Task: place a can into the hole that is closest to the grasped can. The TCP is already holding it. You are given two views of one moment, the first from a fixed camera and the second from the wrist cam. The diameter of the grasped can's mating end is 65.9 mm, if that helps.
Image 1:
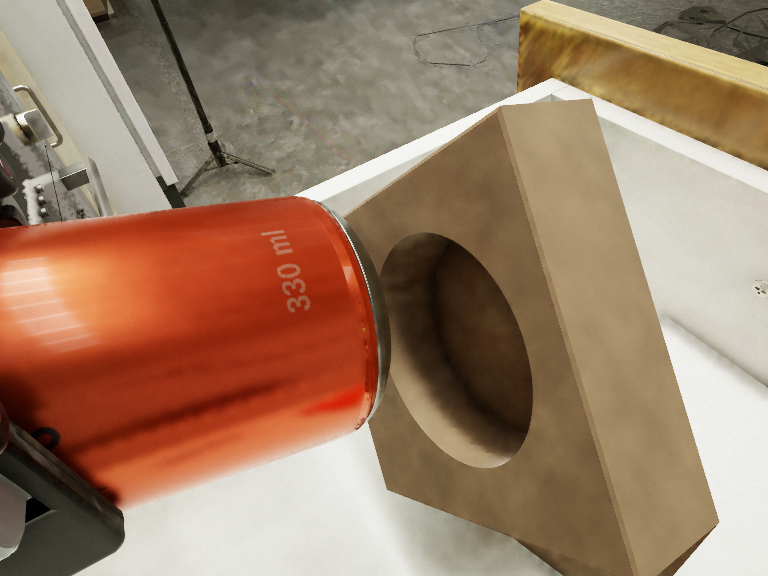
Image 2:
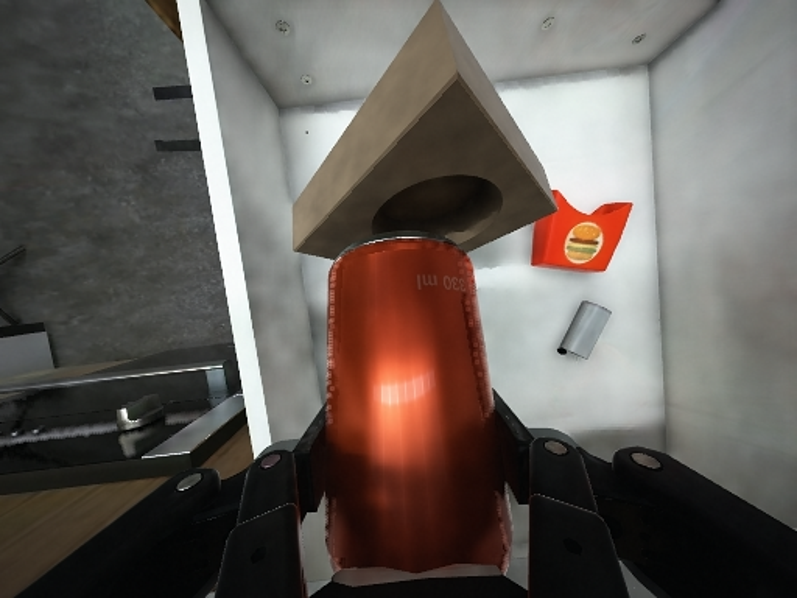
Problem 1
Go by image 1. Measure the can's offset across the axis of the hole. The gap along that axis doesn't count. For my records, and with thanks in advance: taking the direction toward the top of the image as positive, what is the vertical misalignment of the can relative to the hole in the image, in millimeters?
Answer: +18.9 mm
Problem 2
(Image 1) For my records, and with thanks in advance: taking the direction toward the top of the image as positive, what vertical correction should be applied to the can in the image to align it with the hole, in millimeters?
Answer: -18.9 mm
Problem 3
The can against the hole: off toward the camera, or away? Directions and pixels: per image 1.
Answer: away
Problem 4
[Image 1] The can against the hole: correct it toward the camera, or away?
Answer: toward the camera
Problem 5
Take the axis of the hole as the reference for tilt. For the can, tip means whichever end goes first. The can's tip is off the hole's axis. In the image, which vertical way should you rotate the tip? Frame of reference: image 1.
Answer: Up
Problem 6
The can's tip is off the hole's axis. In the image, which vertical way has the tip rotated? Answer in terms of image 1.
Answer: Down
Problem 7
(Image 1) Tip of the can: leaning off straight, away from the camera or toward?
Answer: Toward
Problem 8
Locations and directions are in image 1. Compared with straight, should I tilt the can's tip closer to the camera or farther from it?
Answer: Farther from the camera.
